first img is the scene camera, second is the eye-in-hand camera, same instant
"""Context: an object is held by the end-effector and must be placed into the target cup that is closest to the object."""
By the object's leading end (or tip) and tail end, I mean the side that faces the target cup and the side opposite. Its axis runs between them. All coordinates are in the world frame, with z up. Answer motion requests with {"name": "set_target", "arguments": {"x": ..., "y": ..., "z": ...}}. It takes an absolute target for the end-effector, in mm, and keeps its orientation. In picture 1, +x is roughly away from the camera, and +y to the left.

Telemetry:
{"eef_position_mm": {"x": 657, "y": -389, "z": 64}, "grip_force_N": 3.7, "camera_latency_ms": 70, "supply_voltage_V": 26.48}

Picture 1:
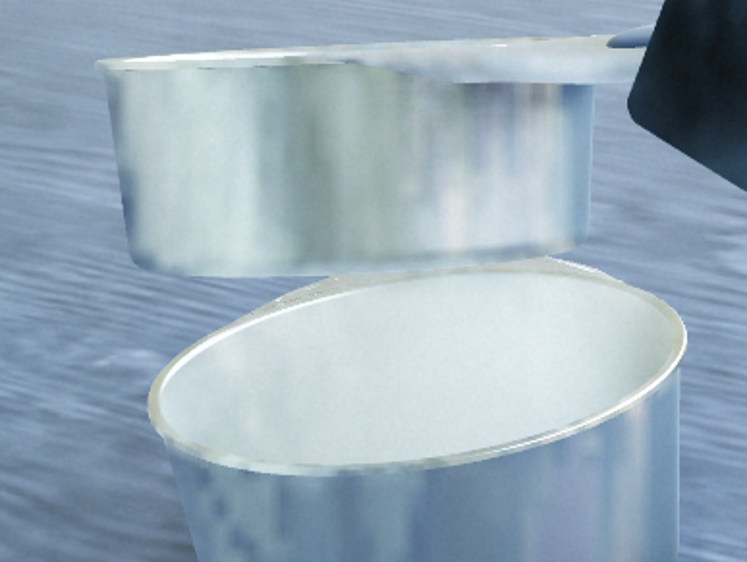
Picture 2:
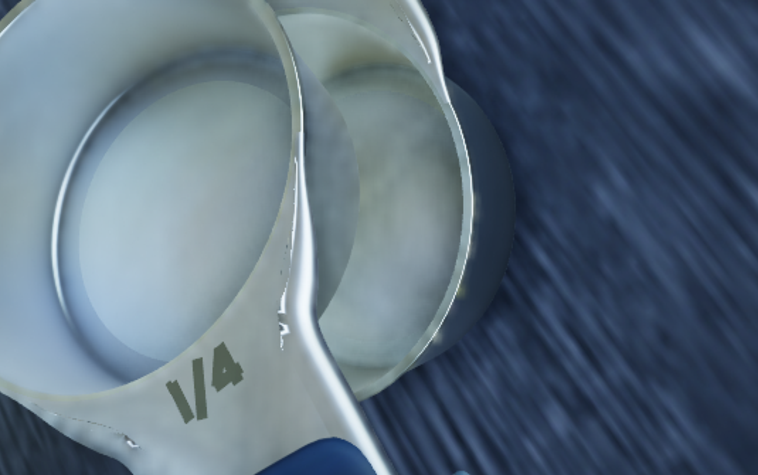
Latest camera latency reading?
70 ms

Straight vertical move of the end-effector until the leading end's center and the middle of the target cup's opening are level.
{"name": "set_target", "arguments": {"x": 657, "y": -389, "z": 49}}

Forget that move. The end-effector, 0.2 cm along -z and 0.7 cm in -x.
{"name": "set_target", "arguments": {"x": 650, "y": -389, "z": 62}}
